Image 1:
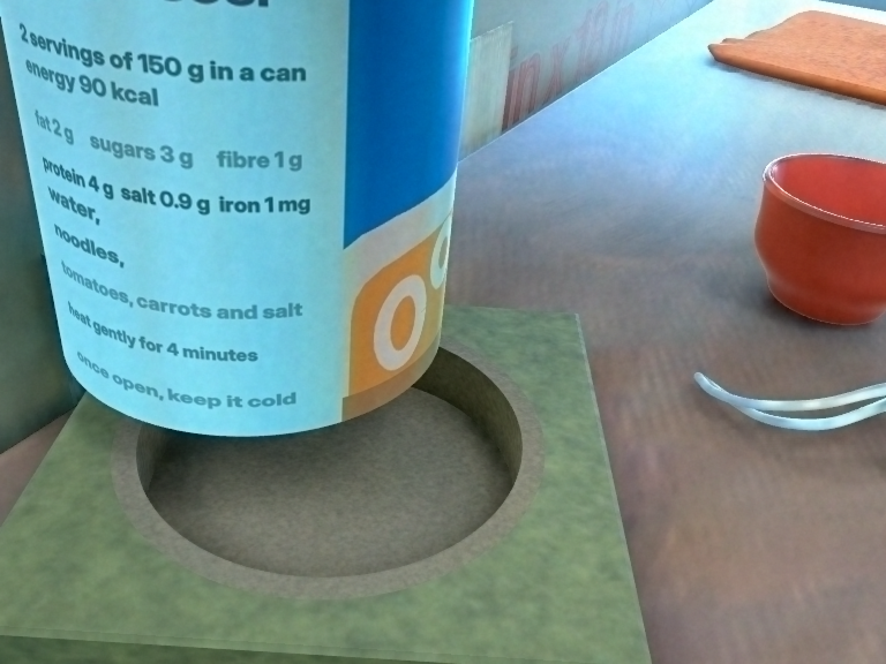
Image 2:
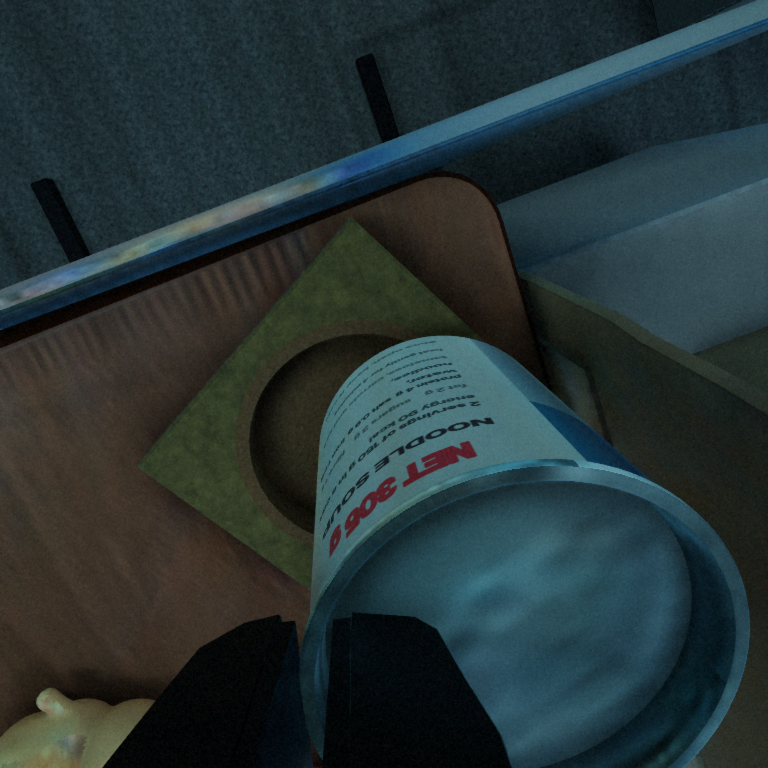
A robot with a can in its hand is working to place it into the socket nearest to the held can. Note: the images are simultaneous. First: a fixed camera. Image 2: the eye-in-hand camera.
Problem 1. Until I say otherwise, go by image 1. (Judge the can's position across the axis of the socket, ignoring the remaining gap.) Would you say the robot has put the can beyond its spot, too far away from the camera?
Yes
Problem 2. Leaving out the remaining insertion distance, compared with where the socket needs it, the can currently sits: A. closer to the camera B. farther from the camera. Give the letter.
B
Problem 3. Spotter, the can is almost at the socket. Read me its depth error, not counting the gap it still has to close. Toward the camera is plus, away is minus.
-15.2 mm
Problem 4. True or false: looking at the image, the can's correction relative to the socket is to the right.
True
